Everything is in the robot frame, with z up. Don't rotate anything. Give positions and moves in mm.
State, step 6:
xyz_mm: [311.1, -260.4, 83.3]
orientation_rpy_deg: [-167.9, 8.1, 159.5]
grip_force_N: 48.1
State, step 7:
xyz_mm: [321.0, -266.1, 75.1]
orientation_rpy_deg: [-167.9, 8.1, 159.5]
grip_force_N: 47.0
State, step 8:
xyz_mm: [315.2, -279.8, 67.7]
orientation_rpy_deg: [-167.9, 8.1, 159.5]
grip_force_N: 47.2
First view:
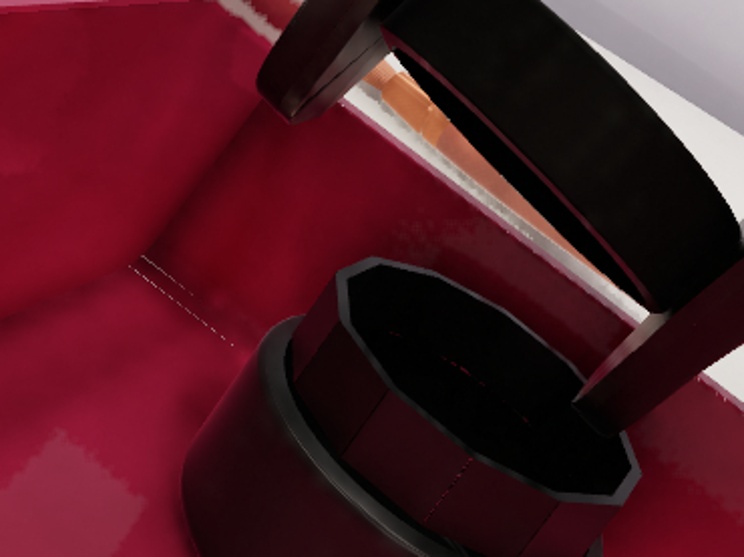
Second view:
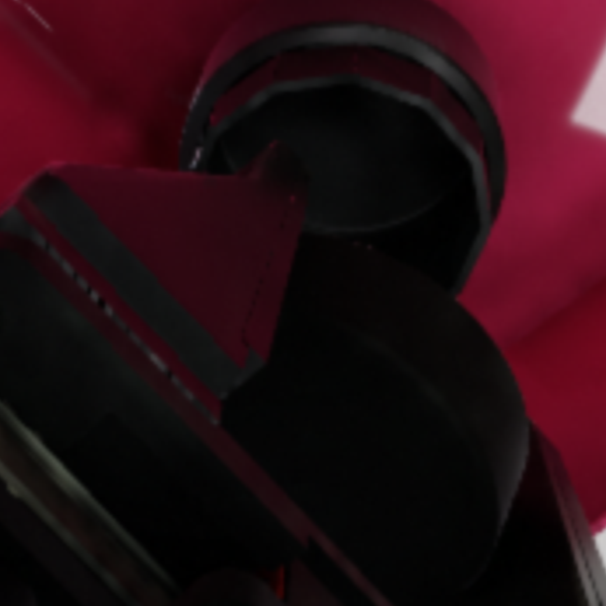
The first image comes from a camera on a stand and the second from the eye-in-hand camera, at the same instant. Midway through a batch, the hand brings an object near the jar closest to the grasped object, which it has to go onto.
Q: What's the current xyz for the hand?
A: [315.2, -279.8, 67.7]
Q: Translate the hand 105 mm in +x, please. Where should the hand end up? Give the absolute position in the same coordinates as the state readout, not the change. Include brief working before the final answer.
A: Now at [315.2, -279.8, 67.7]
Move by [105.0, 0.0, 0.0]
x: 315.2 + 105.0 = 420.2
y: -279.8 + 0.0 = -279.8
z: 67.7 + 0.0 = 67.7
Final answer: [420.2, -279.8, 67.7]
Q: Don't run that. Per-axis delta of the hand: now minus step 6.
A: [4.1, -19.4, -15.6]
